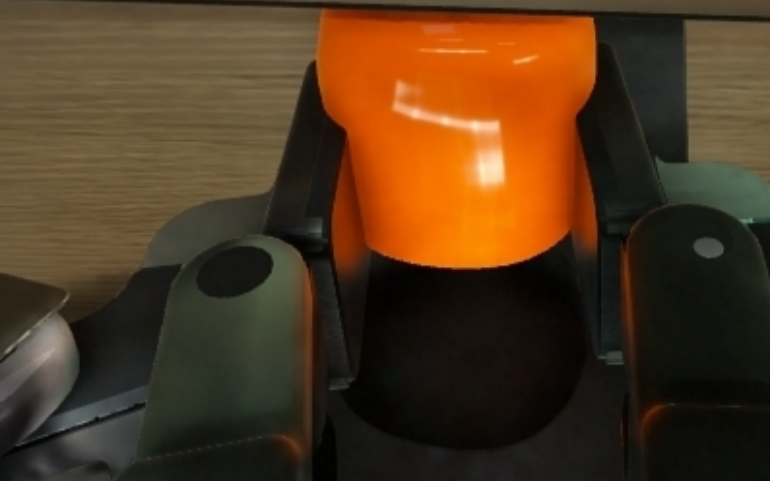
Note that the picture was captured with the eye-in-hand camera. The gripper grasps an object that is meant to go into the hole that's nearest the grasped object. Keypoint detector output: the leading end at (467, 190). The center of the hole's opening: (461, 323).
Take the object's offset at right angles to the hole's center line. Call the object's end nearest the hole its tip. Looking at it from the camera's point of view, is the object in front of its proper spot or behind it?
behind
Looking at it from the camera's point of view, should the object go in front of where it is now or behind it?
front
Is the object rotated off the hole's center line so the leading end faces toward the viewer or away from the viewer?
Toward
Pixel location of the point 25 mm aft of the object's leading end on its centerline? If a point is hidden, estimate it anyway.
(452, 30)
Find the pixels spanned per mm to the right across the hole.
7.1
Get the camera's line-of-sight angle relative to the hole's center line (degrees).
30 deg
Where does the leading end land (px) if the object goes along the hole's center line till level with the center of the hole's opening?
(475, 273)
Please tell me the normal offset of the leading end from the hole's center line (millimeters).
8 mm
